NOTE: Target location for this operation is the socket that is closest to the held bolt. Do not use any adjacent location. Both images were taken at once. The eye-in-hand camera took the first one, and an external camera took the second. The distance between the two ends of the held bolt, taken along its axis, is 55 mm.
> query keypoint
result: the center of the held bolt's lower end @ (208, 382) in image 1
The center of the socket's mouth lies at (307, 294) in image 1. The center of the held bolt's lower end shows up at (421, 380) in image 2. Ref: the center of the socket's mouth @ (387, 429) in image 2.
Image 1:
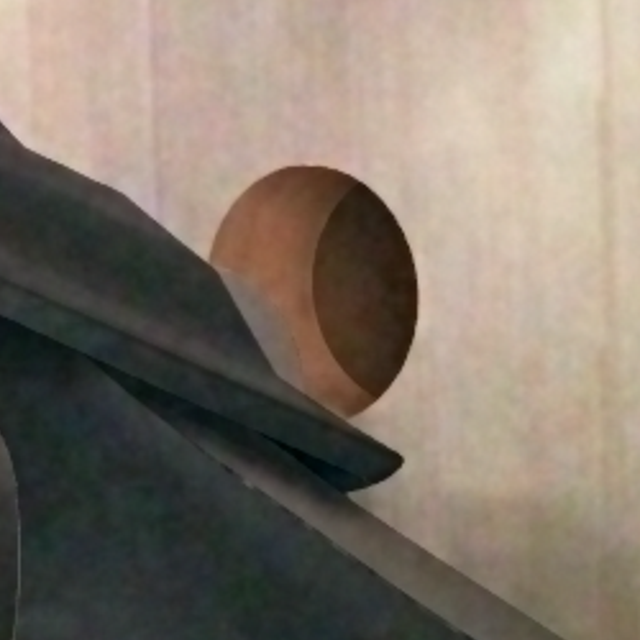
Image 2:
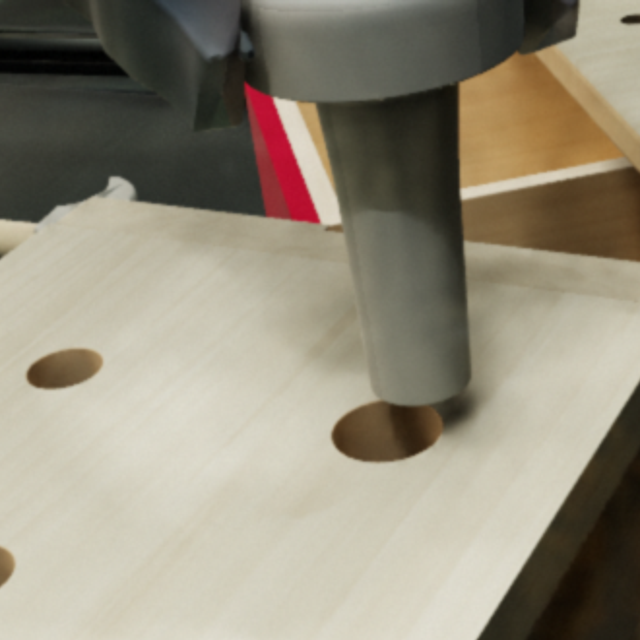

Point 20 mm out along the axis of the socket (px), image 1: (101, 311)
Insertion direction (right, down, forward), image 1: [0.63, -0.02, 0.78]
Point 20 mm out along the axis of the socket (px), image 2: (371, 303)
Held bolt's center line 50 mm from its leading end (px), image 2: (376, 7)
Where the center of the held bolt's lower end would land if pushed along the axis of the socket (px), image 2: (424, 415)
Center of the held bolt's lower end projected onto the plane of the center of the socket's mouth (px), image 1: (263, 375)
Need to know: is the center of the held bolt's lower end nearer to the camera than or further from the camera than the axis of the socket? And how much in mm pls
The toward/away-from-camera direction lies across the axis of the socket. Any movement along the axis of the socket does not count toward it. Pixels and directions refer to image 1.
Further, 4 mm
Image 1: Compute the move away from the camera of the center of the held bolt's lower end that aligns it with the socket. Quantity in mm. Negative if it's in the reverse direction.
-4
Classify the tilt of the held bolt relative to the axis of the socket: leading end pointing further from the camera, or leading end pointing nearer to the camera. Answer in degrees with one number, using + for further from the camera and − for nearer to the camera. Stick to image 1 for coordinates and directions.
1
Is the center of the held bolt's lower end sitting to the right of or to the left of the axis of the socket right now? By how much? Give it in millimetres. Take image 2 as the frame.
Right, 6 mm
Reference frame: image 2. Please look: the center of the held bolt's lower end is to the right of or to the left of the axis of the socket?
Right
